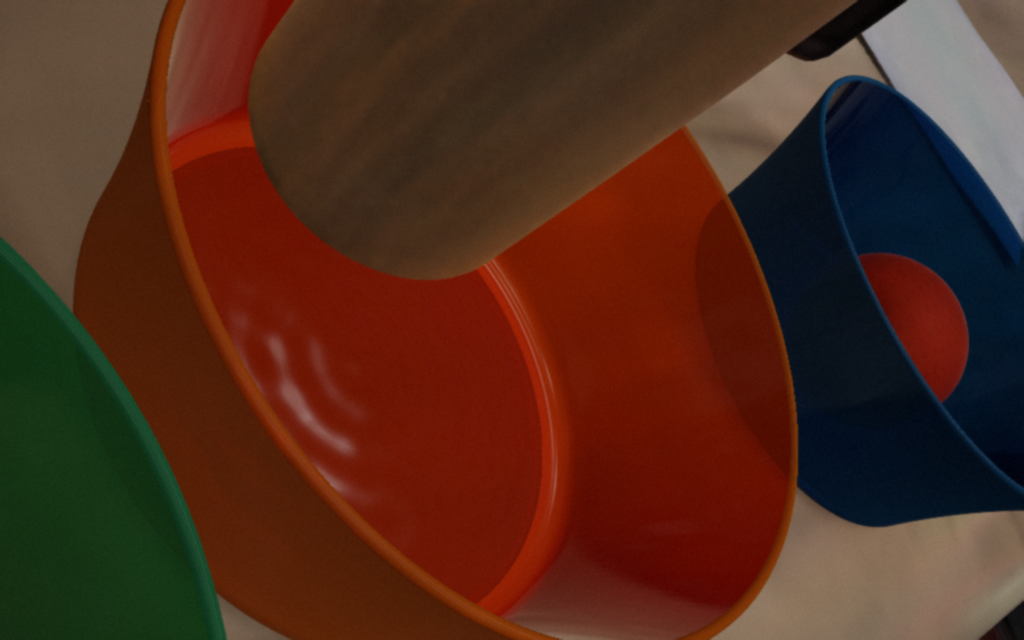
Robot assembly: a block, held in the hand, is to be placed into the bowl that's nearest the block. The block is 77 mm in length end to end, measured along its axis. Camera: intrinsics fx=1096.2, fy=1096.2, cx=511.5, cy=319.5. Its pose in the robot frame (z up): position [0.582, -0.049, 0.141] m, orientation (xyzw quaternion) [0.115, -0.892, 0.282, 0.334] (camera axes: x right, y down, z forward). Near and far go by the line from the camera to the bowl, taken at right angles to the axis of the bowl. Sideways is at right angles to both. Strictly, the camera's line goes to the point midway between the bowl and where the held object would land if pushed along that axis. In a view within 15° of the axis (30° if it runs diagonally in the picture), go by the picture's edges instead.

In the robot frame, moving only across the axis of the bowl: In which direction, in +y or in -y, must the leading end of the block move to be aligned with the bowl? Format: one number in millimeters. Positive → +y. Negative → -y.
-5.4
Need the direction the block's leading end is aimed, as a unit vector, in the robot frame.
[-0.14, -0.15, -0.98]
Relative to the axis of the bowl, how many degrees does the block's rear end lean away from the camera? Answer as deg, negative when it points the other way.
-12
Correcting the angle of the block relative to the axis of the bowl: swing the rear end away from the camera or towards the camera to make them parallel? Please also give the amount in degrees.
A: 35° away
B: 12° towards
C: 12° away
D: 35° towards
C
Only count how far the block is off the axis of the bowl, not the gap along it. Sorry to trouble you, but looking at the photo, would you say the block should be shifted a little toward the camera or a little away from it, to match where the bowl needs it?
away
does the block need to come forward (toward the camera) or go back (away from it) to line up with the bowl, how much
back, 22.2 mm
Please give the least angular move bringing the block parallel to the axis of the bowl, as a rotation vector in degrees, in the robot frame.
[9, -8, 0]
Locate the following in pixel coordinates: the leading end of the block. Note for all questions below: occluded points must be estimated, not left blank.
(393, 139)
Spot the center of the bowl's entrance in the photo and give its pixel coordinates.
(542, 241)
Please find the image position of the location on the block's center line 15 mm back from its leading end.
(453, 77)
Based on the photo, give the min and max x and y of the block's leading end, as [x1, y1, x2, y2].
[245, 5, 522, 282]
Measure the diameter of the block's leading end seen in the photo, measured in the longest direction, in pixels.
314
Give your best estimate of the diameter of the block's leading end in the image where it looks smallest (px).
233
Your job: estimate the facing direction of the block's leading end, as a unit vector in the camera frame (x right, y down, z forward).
[-0.54, 0.35, 0.77]
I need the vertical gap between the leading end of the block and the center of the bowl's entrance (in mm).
6.9
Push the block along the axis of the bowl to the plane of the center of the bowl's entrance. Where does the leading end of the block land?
(361, 168)
